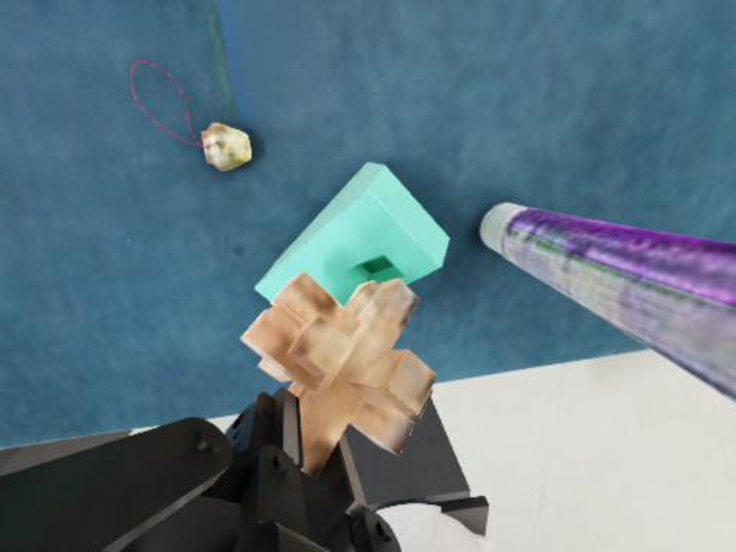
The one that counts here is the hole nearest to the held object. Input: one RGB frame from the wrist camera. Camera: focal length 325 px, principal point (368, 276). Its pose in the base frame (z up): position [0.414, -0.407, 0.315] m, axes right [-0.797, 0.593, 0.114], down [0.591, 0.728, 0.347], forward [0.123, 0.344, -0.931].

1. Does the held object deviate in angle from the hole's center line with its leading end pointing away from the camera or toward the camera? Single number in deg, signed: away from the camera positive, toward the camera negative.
-14.8
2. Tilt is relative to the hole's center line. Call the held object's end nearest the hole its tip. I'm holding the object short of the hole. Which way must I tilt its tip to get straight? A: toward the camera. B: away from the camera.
B
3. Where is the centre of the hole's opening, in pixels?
(370, 275)
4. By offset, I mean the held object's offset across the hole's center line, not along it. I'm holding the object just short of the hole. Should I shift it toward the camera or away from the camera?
I should shift it away from the camera.
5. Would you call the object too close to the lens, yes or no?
Yes
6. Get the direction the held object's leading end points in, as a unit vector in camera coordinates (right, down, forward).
[0.50, -0.72, 0.48]
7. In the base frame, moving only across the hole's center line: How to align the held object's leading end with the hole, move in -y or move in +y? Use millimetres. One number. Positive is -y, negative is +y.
5.2
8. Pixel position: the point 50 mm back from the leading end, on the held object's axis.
(322, 393)
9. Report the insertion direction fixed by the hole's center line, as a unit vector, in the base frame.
[-0.56, -0.03, -0.83]
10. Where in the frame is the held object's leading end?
(387, 290)
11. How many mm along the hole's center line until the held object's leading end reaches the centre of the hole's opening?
9.1 mm
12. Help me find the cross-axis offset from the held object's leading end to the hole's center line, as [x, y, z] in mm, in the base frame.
[8.4, -5.2, -5.4]
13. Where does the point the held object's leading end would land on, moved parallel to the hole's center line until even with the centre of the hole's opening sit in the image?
(393, 277)
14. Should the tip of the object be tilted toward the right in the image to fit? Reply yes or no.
no
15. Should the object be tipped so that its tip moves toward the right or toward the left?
Its tip should move toward the left.
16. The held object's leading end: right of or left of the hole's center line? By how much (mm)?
right, 9.8 mm
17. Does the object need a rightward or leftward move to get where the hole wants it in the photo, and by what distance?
Leftward, 9.8 mm
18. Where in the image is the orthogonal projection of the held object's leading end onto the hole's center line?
(364, 288)
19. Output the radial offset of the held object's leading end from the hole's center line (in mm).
11.2 mm
